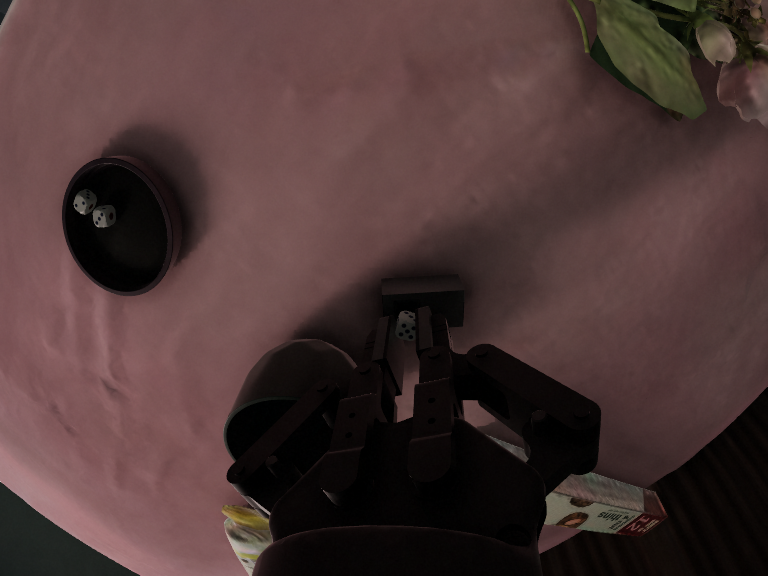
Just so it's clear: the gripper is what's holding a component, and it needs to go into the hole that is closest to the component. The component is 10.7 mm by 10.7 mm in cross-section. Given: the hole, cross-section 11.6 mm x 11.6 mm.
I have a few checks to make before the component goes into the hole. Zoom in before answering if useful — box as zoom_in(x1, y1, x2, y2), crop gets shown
zoom_in(350, 270, 450, 370)
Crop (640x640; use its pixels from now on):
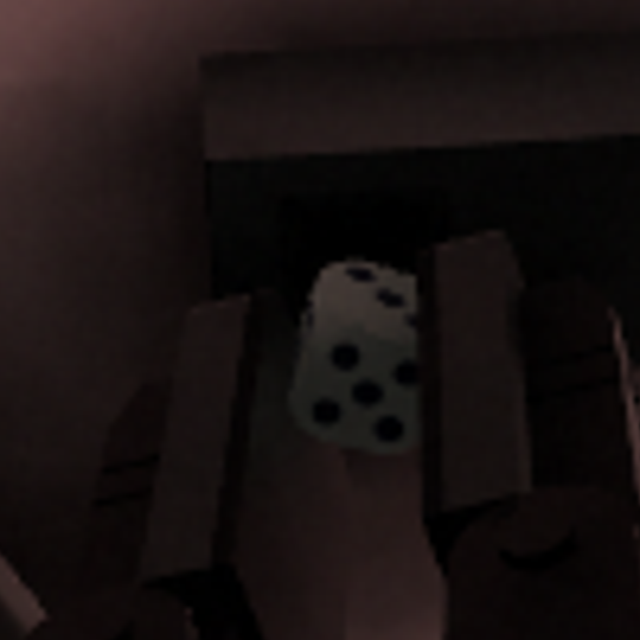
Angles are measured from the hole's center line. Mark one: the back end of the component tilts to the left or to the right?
left
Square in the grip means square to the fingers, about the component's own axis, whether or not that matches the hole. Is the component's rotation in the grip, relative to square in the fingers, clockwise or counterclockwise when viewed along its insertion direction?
Clockwise
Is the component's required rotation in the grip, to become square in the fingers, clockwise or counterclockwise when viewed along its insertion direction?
Counterclockwise
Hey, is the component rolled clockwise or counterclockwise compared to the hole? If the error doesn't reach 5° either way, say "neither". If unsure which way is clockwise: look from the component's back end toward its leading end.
Clockwise
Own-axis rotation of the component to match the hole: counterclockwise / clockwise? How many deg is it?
Counterclockwise, 18°
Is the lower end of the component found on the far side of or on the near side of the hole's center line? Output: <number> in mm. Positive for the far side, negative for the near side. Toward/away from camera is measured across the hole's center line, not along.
0.3
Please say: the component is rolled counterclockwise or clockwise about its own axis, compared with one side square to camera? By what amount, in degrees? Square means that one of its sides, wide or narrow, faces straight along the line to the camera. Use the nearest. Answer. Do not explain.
Clockwise, 13°
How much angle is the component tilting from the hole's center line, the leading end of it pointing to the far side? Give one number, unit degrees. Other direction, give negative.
2
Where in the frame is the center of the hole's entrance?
(364, 265)
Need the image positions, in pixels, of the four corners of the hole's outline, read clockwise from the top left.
(290, 207), (435, 198), (436, 322), (296, 330)
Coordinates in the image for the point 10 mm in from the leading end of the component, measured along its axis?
(367, 388)
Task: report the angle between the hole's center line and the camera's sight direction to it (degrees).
30°
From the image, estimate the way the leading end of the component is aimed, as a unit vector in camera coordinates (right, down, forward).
[0.09, -0.42, 0.90]
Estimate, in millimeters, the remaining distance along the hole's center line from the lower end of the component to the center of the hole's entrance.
8.5 mm
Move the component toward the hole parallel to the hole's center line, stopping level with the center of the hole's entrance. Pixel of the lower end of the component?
(363, 268)
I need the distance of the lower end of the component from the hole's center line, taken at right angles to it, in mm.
0.3 mm
